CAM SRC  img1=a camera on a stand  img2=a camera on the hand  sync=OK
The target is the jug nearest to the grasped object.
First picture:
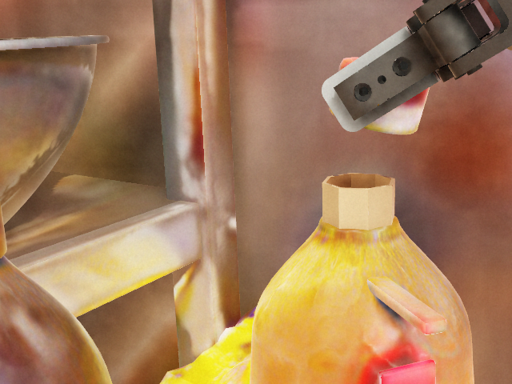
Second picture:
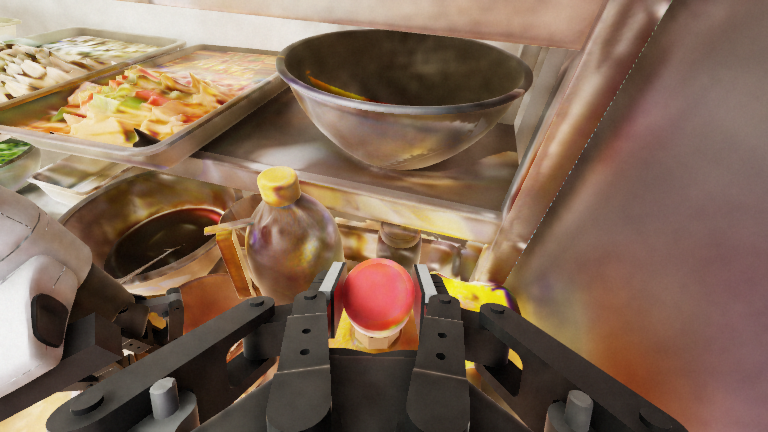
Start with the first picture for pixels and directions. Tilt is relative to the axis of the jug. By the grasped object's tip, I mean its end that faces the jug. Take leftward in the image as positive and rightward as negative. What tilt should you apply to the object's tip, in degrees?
-14.5°
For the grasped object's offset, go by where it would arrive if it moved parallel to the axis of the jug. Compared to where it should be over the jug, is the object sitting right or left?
right
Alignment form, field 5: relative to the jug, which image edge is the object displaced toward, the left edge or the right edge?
Right edge
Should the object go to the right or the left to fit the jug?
It should go to the left.
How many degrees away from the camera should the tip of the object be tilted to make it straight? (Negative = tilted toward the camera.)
-3.4°
